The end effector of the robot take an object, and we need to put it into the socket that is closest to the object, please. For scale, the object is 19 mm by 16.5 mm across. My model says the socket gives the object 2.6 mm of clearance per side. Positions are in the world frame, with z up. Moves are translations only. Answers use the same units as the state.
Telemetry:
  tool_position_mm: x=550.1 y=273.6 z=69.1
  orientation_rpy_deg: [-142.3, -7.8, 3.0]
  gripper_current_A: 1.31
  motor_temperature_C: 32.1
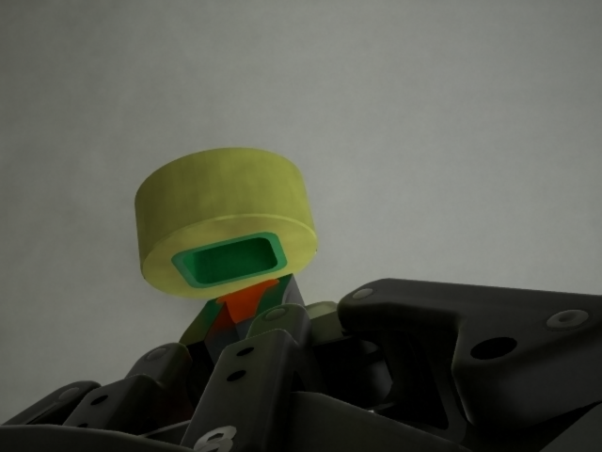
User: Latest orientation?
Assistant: [-142.3, -7.8, 3.0]
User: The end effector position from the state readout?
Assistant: x=550.1 y=273.6 z=69.1
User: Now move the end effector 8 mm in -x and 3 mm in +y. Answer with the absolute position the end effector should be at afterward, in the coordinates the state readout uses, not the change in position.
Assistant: x=542.1 y=276.6 z=69.1
